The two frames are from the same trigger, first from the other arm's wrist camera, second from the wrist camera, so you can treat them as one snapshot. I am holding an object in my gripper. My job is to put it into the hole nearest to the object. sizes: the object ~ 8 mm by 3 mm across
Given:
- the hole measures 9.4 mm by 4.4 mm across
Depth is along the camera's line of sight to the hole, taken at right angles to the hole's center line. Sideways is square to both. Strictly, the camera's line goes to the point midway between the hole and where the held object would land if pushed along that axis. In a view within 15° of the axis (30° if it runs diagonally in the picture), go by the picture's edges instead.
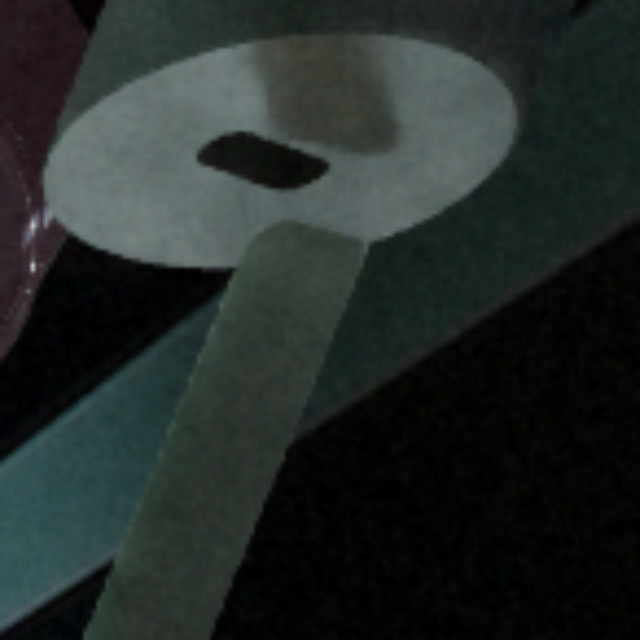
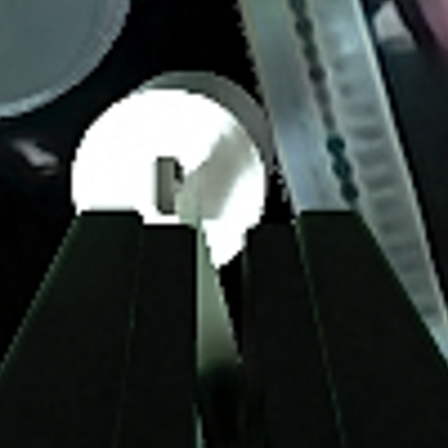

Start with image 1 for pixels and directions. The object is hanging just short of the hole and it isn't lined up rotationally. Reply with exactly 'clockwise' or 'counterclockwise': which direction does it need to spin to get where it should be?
clockwise
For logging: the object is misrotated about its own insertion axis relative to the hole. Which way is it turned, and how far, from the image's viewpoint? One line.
counterclockwise 10 degrees
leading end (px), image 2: (188, 217)
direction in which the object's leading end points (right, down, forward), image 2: [0.01, -0.25, 0.97]
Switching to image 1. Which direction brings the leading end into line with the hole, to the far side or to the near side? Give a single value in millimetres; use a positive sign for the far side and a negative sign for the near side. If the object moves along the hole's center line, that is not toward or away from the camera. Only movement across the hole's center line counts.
1.2
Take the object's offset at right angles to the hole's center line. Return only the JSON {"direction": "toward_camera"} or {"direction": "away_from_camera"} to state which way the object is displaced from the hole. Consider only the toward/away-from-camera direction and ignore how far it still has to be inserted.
{"direction": "toward_camera"}
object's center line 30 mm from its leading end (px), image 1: (167, 585)
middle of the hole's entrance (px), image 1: (262, 161)
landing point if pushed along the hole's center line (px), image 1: (346, 148)
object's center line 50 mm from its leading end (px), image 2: (198, 269)
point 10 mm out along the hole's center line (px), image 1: (212, 285)
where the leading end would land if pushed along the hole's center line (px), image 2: (193, 208)
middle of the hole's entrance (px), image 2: (167, 186)
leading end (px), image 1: (308, 242)
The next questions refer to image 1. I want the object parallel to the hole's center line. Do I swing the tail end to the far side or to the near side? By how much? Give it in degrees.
far side, 9 degrees
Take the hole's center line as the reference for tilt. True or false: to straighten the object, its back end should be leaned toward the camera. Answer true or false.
false
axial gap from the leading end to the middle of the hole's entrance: 7.4 mm
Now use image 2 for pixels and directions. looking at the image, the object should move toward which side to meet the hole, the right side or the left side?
the left side
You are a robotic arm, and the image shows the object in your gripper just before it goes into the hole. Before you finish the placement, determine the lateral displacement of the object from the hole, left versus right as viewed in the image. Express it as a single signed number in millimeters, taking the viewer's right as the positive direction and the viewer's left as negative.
+3.9 mm
